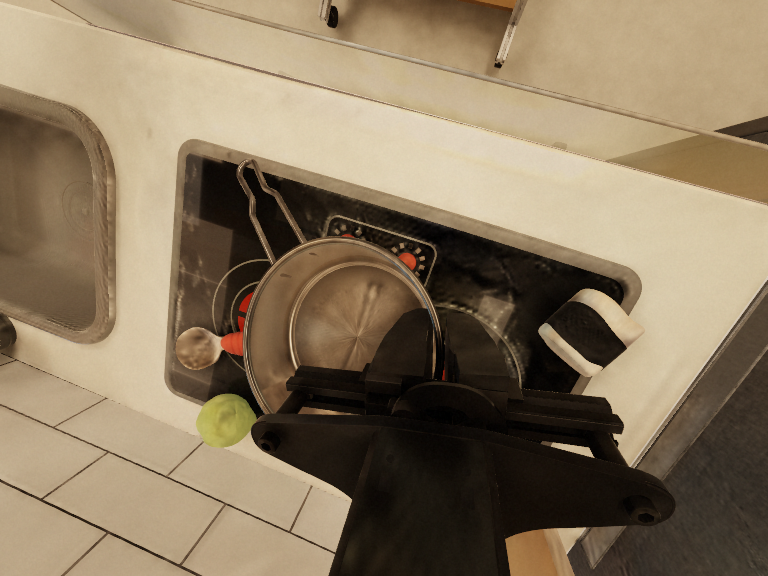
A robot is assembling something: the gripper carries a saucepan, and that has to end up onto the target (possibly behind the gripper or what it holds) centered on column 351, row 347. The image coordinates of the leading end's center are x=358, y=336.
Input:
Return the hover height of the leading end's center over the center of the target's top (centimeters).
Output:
2.43
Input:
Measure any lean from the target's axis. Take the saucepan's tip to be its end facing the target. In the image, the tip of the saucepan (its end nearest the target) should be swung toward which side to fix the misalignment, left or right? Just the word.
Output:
left
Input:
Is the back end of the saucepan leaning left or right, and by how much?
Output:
Left, 5°
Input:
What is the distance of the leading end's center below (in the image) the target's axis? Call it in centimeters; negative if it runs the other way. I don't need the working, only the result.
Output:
-1.92
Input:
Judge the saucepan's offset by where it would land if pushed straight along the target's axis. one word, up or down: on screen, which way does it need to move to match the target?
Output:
down
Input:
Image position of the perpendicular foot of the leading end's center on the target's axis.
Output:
x=339, y=365
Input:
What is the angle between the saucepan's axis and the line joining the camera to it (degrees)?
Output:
23
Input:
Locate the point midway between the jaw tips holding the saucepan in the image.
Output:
x=439, y=334
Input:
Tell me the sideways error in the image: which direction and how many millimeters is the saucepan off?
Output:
Right, 11.6 mm
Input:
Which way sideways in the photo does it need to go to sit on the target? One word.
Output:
left
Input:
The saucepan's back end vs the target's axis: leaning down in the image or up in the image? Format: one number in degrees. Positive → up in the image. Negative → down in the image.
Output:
15
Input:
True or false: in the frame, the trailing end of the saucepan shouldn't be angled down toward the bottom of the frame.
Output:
False
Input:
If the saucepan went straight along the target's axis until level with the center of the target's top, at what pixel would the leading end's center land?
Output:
x=368, y=321
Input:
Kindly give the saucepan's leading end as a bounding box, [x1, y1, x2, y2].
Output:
[290, 259, 436, 415]
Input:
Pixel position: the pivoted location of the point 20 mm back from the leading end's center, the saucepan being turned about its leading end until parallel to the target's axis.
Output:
x=346, y=353
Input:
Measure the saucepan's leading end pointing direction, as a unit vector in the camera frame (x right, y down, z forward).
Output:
[0.27, 0.02, 0.96]
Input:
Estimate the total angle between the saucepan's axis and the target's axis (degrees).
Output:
16
